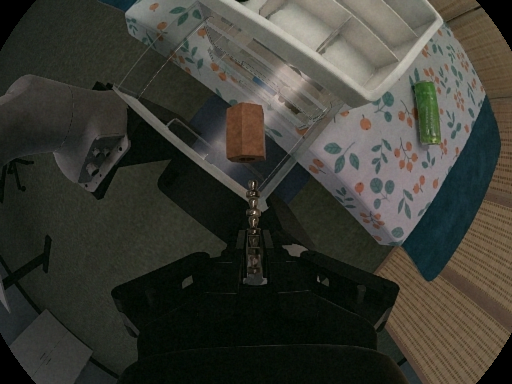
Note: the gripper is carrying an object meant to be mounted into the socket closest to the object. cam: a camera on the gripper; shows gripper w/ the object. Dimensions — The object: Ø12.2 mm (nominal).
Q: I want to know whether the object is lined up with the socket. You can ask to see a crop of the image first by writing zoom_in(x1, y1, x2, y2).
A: zoom_in(200, 130, 310, 240)
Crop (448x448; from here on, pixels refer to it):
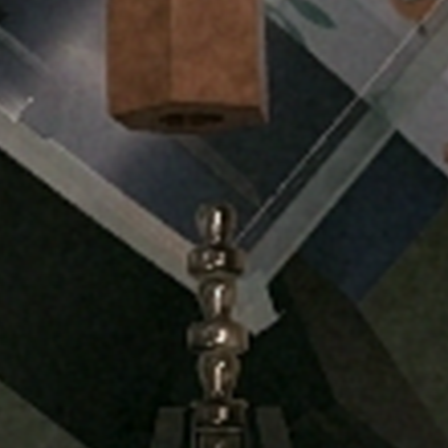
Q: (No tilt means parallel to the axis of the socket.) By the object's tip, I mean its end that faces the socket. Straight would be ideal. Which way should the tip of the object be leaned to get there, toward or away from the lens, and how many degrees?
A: Toward the lens, 12.5°
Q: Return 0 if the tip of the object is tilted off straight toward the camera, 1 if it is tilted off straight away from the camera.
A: 1
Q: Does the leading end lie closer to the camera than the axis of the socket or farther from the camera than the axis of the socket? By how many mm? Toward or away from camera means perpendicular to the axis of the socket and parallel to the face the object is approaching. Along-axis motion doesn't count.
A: Can't tell exactly from this view: somewhere between 10.0 mm closer and 8.0 mm farther. A closer look or another angle would help.
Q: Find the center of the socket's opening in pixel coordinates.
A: [190, 119]
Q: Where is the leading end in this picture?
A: [215, 205]
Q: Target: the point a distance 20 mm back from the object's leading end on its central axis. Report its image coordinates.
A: [217, 298]
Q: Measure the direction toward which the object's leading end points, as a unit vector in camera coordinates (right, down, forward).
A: [-0.02, -0.97, 0.26]
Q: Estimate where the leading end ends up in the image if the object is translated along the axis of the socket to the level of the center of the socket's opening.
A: [213, 114]
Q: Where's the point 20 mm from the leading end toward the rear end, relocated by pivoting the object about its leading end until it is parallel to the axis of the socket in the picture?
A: [218, 300]
